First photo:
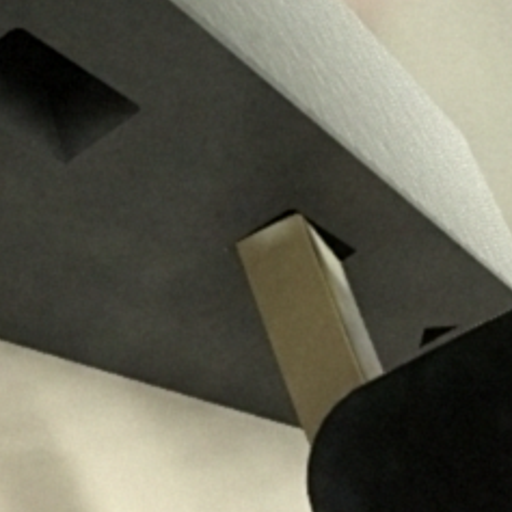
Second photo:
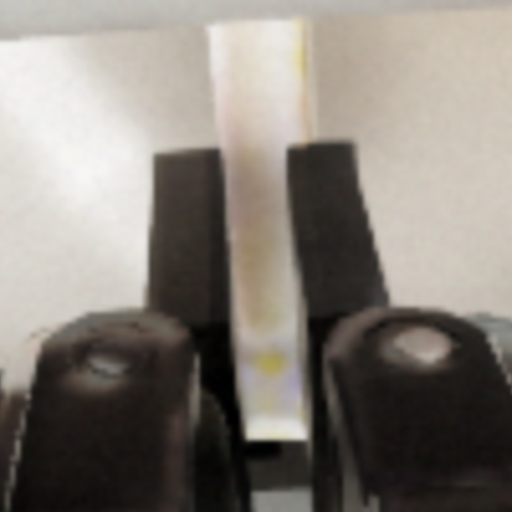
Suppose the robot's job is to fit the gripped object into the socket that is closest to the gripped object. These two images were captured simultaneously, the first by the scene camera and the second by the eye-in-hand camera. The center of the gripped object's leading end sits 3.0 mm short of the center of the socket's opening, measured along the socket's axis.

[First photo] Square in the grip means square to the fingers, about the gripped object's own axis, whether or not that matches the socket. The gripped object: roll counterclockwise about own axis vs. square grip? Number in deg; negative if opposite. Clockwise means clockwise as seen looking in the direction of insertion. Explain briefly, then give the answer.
Across its leading end, its midline runs from (258, 262) to (320, 233)
Square in the fingers, that would run from (261, 265) to (317, 231)
So it's rolled about 12° clockwise
Answer: -12
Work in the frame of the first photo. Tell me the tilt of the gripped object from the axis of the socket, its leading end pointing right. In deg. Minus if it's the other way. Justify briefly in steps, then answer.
Leading end at (289, 248)
10 mm back along its center line: (342, 388)
If it were straight, that would be at (345, 386)
The difference has a component of 3.5 px left
At about 16.62 px/mm, that's 3.5 / 16.62 = 0.2 mm
Its rear end leans asin(0.2 / 10) = 1° that way, so its leading end points right
Answer: +1
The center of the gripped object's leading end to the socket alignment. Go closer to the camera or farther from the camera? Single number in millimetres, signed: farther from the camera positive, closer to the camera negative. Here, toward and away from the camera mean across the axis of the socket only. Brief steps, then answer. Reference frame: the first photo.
The first photo: leading end at (289, 248), socket at (294, 250)
The second photo: leading end at (286, 431), socket at (232, 445)
Let g be the gap along the axis, d the offset away from the first photo's camera, and s the offset to the right in the first photo
s ≈ -0.3 mm
In the first photo it looks -0.2 mm out along the axis: 0.89 g + 0.45 d = -0.2
In the second photo it looks 6.0 mm across the axis (right is positive): -0.92 d - 0.4 s = 6.0
Solving: g = 3.0 mm, d = -6.4 mm
Answer: +6.4
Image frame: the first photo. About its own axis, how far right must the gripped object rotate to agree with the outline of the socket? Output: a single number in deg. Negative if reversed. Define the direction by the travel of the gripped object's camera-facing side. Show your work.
Across its leading end, its midline runs from (258, 262) to (320, 233)
Matched to the socket, that would run from (261, 264) to (317, 231)
So it's rolled about 11° right
Answer: -11
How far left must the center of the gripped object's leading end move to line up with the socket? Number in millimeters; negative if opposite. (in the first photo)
-0.3
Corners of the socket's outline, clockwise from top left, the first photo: (224, 249), (291, 207), (358, 251), (297, 288)
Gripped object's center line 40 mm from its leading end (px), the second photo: (259, 91)
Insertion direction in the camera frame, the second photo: [0.08, 0.88, 0.47]
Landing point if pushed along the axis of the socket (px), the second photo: (288, 452)
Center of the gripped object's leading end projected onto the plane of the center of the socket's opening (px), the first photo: (274, 210)
